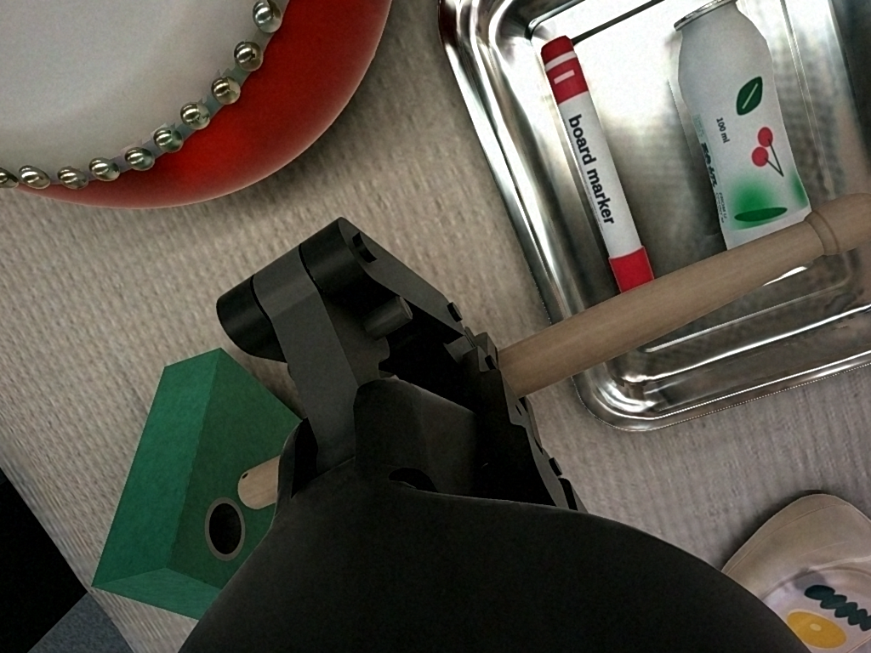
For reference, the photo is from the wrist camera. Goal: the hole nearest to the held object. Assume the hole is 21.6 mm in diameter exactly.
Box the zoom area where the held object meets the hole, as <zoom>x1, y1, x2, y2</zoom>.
<zoom>140, 450, 310, 620</zoom>
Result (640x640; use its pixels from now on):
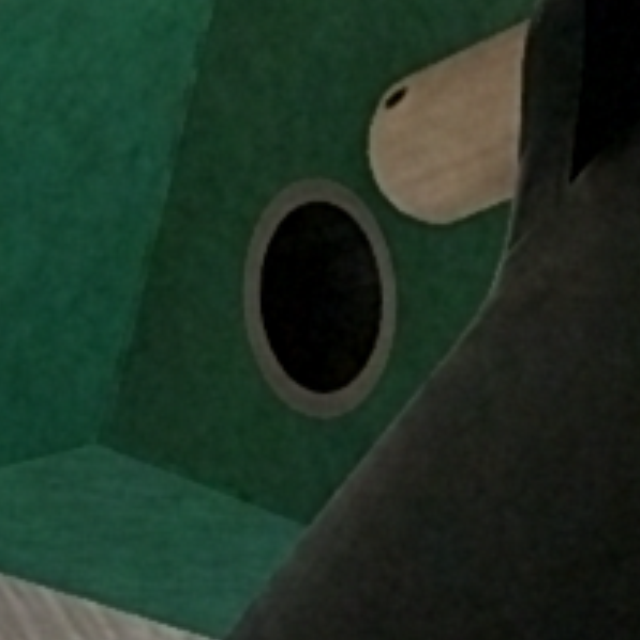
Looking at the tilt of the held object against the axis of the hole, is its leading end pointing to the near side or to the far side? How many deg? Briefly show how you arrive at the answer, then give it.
Leading end at (422,152)
10 mm back along its center line: (482,125)
If it were straight, that would be at (499,131)
The difference has a component of 12.4 px to the near side
At about 5.15 px/mm, that's 12.4 / 5.15 = 2.4 mm
Its back end leans asin(2.4 / 10) = 14° that way, so its leading end points to the far side
So: 14° to the far side
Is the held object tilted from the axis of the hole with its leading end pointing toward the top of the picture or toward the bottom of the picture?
down
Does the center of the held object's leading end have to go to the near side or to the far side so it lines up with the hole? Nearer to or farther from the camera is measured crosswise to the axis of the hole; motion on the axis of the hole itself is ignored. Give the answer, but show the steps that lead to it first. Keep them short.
Leading end at (422,152), hole at (323,295)
Gap along the axis ≈ 20.6 mm
Pushed straight in, it lands at (269,194)
Its miss has a component of 38.4 px to the near side
Scale that way ≈ 5.85 px/mm
Offset = 38.4 / 5.85 = 6.6 mm
So: far side
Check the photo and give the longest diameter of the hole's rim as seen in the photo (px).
192
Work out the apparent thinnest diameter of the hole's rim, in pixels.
122
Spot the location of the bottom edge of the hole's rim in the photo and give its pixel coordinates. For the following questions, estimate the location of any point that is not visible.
(338,391)
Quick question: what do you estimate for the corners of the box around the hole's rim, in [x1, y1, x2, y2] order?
[260, 200, 382, 392]
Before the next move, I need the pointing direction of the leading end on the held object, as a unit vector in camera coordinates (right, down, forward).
[-0.81, 0.43, 0.40]
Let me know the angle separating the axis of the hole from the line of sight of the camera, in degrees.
53
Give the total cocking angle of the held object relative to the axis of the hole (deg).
15
